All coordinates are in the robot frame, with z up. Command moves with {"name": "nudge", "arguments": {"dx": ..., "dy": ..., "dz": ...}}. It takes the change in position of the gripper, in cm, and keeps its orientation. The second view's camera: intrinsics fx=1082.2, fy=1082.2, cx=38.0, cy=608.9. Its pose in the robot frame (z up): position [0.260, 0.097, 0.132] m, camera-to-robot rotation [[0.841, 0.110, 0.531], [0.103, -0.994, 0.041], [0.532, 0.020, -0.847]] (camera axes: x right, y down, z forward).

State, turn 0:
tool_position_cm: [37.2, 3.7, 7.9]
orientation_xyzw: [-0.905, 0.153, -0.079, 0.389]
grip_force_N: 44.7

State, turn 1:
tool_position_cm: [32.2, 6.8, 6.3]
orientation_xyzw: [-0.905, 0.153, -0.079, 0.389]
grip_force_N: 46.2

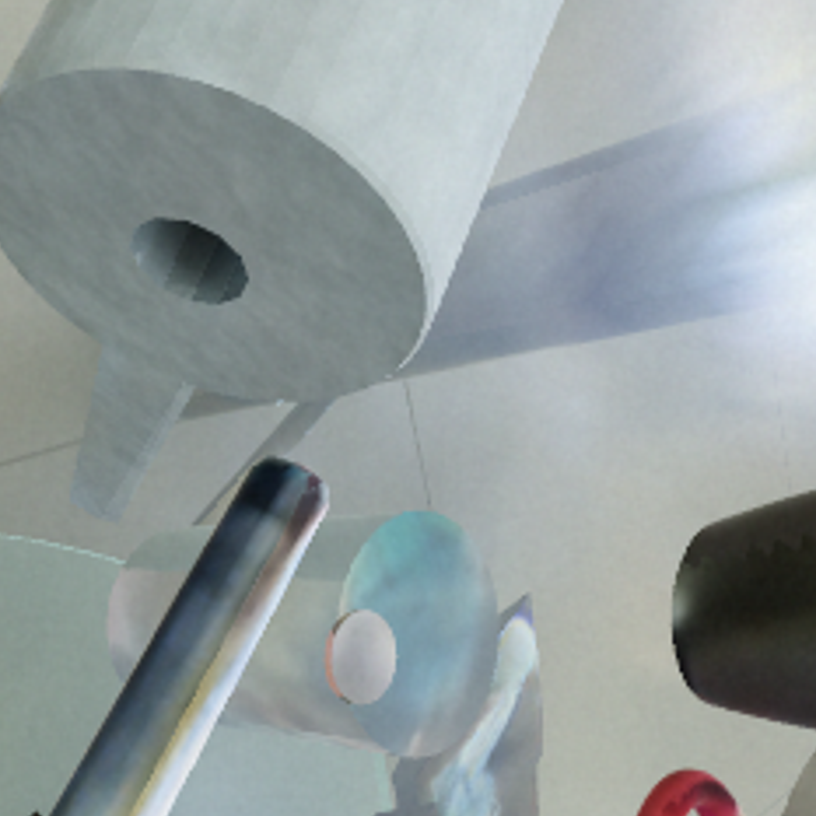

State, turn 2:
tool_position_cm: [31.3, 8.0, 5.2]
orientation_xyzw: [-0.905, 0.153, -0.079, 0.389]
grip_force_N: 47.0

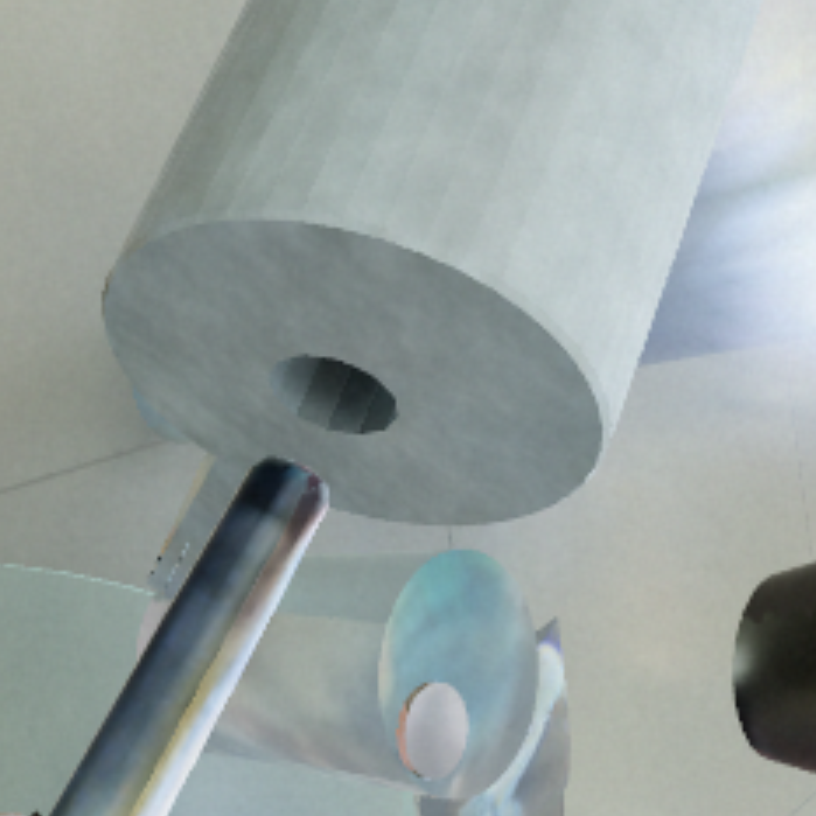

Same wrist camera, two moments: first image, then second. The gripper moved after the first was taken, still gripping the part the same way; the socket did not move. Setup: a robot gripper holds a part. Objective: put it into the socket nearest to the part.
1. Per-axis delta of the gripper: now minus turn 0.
[-5.9, 4.3, -2.7]
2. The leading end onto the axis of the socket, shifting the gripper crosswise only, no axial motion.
{"name": "nudge", "arguments": {"dx": 0.3, "dy": -0.1, "dz": -0.4}}
